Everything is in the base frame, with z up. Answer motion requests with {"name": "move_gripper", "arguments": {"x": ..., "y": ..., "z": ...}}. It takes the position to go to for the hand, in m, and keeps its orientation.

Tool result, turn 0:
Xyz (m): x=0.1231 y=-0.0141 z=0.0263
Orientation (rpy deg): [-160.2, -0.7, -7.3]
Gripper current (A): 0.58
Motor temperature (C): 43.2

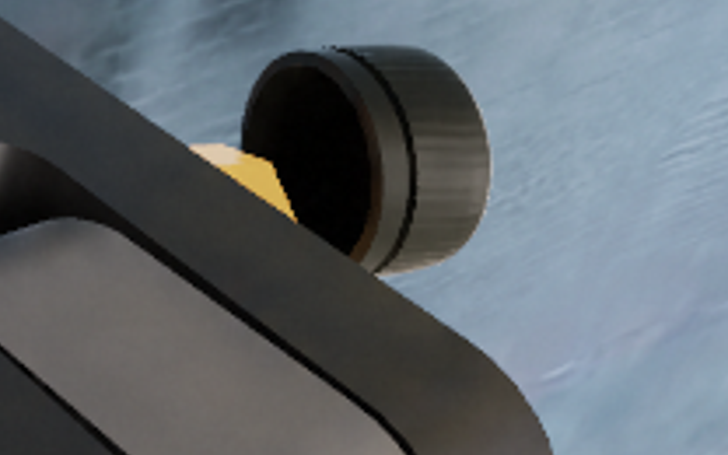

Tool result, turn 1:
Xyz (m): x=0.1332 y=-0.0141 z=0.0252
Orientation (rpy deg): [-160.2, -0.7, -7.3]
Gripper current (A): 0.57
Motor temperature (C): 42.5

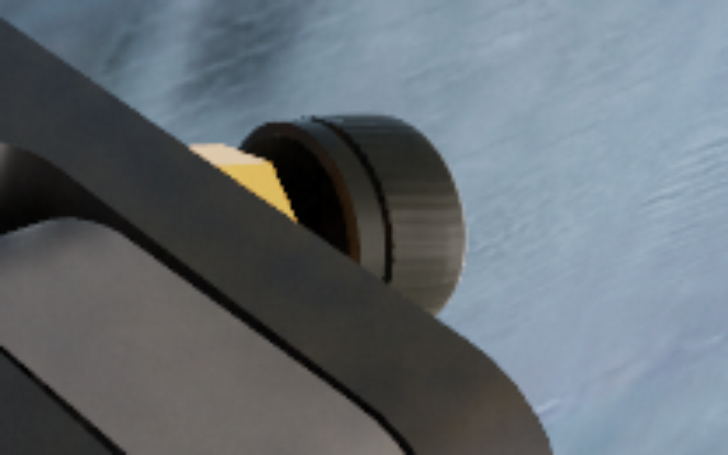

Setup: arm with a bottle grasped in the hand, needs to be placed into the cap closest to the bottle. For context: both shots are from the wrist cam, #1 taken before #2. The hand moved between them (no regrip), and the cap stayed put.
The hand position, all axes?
x=0.1332 y=-0.0141 z=0.0252
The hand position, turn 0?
x=0.1231 y=-0.0141 z=0.0263
